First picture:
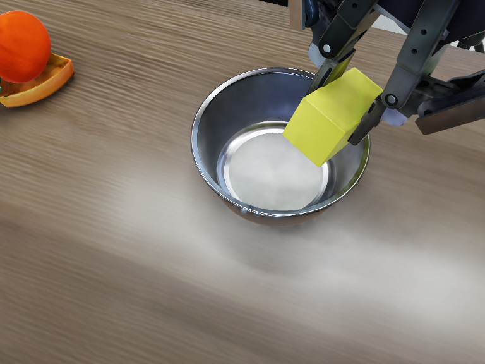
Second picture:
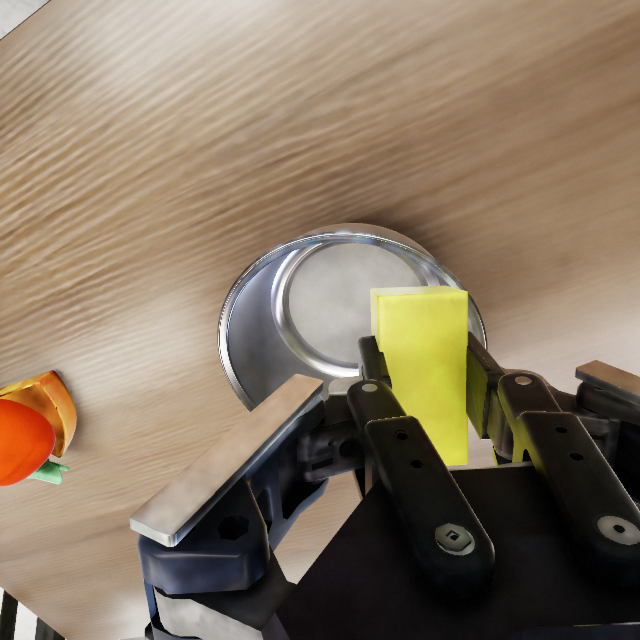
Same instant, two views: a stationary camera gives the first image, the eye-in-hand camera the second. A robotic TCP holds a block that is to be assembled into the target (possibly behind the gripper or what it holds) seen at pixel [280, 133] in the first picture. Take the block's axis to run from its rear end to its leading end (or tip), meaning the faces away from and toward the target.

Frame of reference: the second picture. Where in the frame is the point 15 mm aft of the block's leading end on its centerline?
[416, 372]
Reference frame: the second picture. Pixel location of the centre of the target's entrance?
[347, 360]
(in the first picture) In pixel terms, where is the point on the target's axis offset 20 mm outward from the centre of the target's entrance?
[282, 114]
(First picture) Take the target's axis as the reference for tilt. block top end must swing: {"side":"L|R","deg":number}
{"side":"L","deg":17.8}
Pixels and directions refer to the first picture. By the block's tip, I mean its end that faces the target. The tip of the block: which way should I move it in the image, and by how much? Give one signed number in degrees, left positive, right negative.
-17.8°
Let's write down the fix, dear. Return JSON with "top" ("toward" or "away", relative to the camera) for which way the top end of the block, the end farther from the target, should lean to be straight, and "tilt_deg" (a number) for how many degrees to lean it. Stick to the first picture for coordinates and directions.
{"top": "toward", "tilt_deg": 13.9}
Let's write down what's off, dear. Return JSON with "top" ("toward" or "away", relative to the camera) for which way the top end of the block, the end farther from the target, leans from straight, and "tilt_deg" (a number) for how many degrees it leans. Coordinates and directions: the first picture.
{"top": "away", "tilt_deg": 13.9}
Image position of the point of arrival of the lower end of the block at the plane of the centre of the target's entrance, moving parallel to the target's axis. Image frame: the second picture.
[408, 340]
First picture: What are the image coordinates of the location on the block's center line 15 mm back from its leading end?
[337, 114]
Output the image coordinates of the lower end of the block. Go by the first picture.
[325, 132]
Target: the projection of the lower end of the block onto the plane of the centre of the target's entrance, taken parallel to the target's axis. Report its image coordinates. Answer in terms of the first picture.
[321, 146]
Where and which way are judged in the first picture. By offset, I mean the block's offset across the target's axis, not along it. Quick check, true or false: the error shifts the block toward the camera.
True
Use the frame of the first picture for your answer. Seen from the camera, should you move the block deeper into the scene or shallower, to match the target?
Deeper
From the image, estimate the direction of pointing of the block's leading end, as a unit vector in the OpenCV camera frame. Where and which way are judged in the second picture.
[0.01, -0.16, 0.99]
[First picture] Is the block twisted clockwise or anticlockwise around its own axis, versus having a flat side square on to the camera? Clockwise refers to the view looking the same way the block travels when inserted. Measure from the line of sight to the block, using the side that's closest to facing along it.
clockwise
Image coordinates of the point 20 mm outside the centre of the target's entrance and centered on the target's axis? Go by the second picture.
[343, 388]
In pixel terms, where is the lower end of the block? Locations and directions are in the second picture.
[409, 362]
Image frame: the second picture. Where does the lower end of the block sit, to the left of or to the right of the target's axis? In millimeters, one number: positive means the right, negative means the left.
25.4
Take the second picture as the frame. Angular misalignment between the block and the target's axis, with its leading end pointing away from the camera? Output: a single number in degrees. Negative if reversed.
21.3
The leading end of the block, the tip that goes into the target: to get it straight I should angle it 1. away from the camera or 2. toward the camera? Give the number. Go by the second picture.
2
